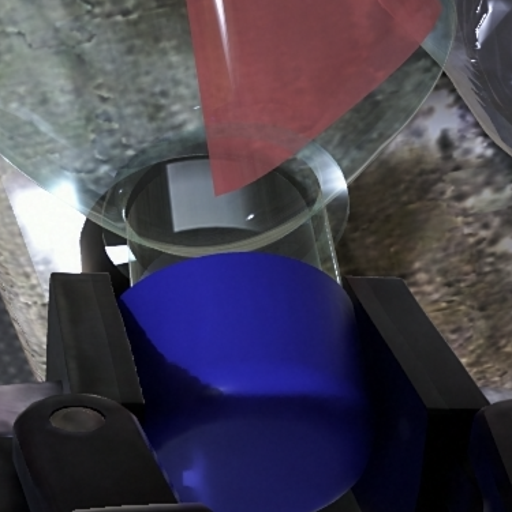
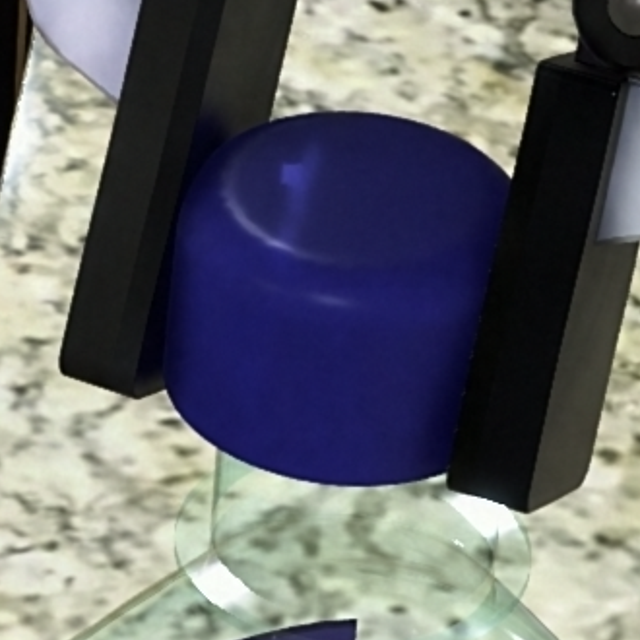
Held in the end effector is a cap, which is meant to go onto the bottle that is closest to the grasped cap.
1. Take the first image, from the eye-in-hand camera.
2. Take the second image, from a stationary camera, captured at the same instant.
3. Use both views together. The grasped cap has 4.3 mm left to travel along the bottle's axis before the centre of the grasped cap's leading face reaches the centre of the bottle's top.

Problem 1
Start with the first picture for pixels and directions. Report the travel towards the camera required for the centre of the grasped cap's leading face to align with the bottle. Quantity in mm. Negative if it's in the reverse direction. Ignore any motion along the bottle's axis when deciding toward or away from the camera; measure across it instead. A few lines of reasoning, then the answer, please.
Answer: The first picture: leading end at (224, 337), bottle at (236, 300)
The second picture: leading end at (342, 381), bottle at (365, 414)
Let g be the gap along the axis, d the offset away from the first picture's camera, and s the offset to the right in the first picture
s ≈ -2.1 mm
In the first picture it looks 4.3 mm out along the axis: 0.75 g + 0.66 d + 0.01 s = 4.3
In the second picture it looks 2.7 mm out along the axis: 0.82 g - 0.57 d - 0.04 s = 2.7
Solving: g = 4.3 mm, d = 1.6 mm
Answer: 1.6
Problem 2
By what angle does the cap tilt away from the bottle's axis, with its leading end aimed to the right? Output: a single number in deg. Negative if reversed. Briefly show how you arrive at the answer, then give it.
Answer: Leading end at (224, 337)
20 mm back along its center line: (244, 473)
If it were straight, that would be at (243, 471)
The difference has a component of 1.3 px to the right
At about 9.04 px/mm, that's 1.3 / 9.04 = 0.1 mm
Its back end leans asin(0.1 / 20) = 0° that way
Answer: 0
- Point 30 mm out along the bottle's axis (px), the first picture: (267, 504)
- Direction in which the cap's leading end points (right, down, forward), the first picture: [0.00, -0.77, 0.64]
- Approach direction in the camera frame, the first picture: [0.02, -0.76, 0.65]
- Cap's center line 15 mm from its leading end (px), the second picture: (356, 239)
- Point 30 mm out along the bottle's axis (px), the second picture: (391, 124)
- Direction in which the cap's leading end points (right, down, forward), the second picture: [-0.08, 0.82, 0.57]
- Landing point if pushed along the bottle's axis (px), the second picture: (339, 422)
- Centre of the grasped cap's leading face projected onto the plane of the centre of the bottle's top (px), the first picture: (220, 311)
